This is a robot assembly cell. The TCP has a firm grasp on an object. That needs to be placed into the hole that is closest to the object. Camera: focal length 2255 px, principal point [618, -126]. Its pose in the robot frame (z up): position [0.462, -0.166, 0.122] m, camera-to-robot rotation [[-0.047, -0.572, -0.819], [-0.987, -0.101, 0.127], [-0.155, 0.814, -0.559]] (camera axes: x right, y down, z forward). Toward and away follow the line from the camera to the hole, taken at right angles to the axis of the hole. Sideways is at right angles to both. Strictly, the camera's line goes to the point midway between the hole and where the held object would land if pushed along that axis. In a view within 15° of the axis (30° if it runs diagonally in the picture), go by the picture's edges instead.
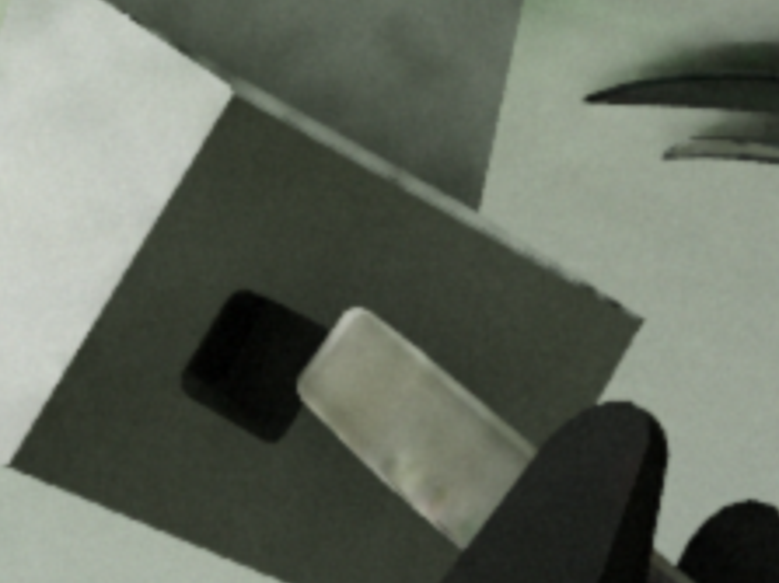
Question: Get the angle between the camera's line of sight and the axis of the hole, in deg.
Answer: 32°
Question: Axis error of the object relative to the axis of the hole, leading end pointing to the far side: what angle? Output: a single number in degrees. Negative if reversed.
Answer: 1
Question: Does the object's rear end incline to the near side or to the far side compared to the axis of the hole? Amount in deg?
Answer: near side, 1°
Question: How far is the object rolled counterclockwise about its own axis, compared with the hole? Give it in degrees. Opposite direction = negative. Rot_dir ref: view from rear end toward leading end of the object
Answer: -7
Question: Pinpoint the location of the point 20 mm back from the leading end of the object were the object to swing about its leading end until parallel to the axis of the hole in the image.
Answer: [465, 464]
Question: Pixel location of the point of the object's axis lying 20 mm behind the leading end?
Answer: [461, 464]
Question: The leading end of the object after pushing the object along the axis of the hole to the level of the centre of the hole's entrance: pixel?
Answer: [252, 284]
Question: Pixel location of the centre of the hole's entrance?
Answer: [258, 365]
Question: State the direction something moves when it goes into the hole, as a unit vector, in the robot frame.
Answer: [-0.56, 0.64, -0.53]
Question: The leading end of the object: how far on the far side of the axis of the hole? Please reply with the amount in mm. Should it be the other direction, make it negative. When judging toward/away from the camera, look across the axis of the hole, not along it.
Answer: -5.1
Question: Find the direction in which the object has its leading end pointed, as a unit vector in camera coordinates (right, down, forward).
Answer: [-0.51, -0.17, 0.85]
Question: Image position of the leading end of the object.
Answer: [333, 352]
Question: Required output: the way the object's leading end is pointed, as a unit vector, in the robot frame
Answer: [-0.57, 0.62, -0.53]
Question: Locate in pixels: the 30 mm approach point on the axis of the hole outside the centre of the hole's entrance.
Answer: [436, 529]
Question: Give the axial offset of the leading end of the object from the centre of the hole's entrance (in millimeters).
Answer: 14.8 mm
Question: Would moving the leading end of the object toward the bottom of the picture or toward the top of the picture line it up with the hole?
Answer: down
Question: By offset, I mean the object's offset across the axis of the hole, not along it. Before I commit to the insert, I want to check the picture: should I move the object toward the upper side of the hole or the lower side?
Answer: Move it toward the lower side in the picture.
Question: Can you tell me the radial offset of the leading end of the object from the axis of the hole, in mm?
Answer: 6.7 mm
